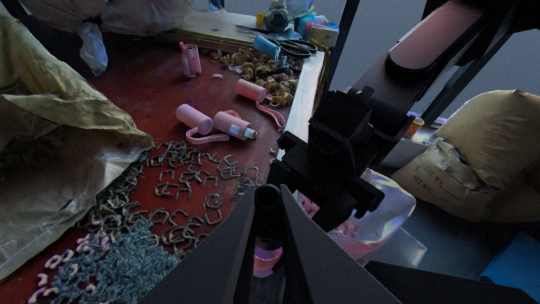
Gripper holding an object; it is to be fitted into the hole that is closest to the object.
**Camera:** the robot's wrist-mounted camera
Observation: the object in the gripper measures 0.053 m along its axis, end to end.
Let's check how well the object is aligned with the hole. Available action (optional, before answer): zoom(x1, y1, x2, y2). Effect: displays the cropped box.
zoom(180, 140, 340, 300)
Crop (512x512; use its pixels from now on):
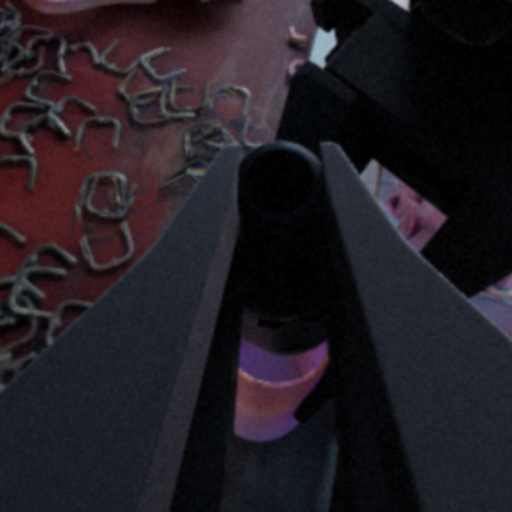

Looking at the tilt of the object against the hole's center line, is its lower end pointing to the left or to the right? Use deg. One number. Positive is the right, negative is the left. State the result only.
5

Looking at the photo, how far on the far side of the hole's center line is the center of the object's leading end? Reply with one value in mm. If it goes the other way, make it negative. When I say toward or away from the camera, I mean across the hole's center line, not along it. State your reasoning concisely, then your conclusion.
Lower end at x=285, y=287, hole at x=276, y=322
Gap along the axis ≈ 28.2 mm
Pushed straight in, it lands at x=274, y=331
Its miss has a component of 9.8 px nearer to the camera
Scale that way ≈ 4.13 px/mm
Offset = 9.8 / 4.13 = 2.4 mm
Answer: -2.4

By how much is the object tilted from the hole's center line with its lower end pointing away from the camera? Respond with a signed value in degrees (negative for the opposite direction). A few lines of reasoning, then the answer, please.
If it were straight, the object would be seen about 22° from end-on
It's seen about 17° from end-on
Its upper end leans 22 - 17 = 5° nearer to the camera, so its lower end points further from the camera
Answer: 5
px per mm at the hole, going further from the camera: 4.1
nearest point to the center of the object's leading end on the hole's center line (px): x=287, y=277
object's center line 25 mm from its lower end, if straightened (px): x=298, y=236
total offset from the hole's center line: 2.4 mm
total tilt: 8°
